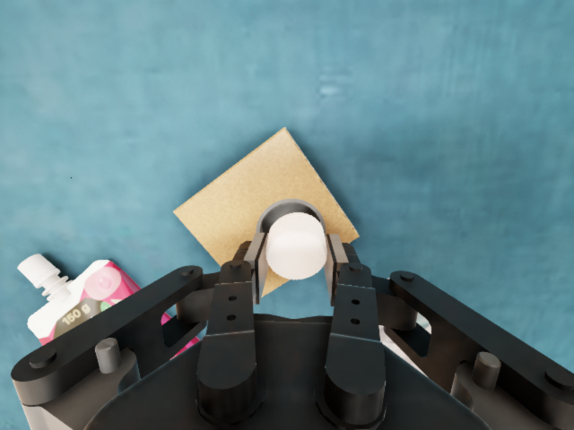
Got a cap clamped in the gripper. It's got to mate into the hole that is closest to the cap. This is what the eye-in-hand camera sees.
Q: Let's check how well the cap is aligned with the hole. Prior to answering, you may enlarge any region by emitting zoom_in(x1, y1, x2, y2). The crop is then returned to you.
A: zoom_in(230, 170, 360, 300)
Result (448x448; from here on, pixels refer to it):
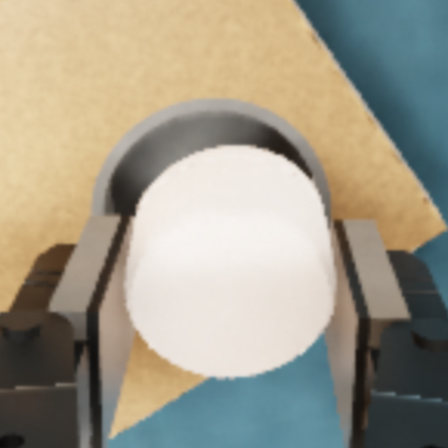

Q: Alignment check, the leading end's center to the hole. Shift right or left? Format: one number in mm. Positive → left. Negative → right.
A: 3

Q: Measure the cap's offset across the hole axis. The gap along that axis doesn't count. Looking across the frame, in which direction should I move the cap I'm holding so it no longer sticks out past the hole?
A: To the left.

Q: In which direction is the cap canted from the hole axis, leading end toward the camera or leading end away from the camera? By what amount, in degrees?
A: toward, 10°

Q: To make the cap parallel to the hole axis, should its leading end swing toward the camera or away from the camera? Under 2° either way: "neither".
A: away
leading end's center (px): (229, 227)
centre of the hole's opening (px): (210, 213)
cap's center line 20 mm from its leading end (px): (228, 299)
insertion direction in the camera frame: [0.02, -0.30, 0.95]
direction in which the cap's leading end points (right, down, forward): [0.04, -0.47, 0.88]
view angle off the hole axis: 21°
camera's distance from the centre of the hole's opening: 17.0 cm
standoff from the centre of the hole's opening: 6 mm
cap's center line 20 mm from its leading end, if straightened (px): (230, 278)
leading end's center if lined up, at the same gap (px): (210, 226)
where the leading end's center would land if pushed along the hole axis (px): (229, 215)
